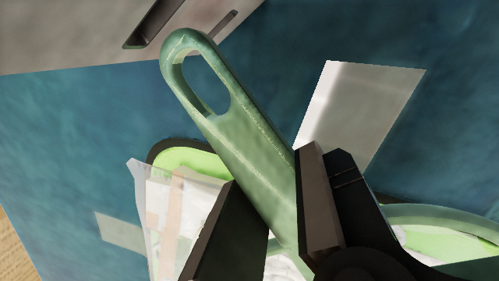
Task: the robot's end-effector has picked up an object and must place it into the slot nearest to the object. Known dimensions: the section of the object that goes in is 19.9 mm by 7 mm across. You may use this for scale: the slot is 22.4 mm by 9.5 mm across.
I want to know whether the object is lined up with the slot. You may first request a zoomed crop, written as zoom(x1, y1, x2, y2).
zoom(100, 0, 380, 280)
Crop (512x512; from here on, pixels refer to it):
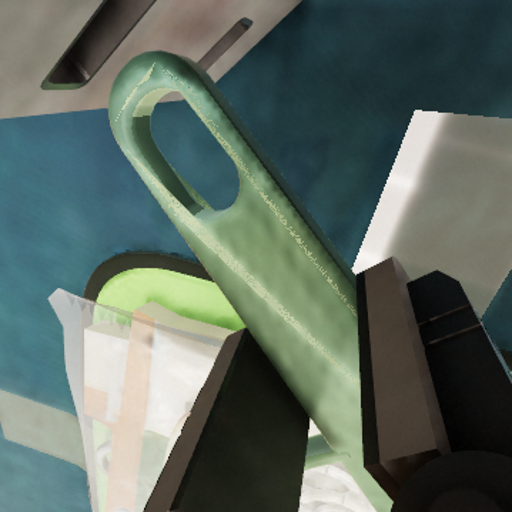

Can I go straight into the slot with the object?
Not yet. Swing the object's tail end 4 deg right, pivoting on its leading end. Then slide it straight in.

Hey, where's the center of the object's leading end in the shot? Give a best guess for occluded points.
(133, 66)

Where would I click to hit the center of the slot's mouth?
(104, 35)

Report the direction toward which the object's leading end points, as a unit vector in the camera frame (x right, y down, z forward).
[-0.55, -0.81, -0.20]

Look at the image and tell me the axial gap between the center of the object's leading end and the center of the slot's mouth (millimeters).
6.0 mm

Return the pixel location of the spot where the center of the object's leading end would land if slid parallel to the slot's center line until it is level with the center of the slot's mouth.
(107, 31)
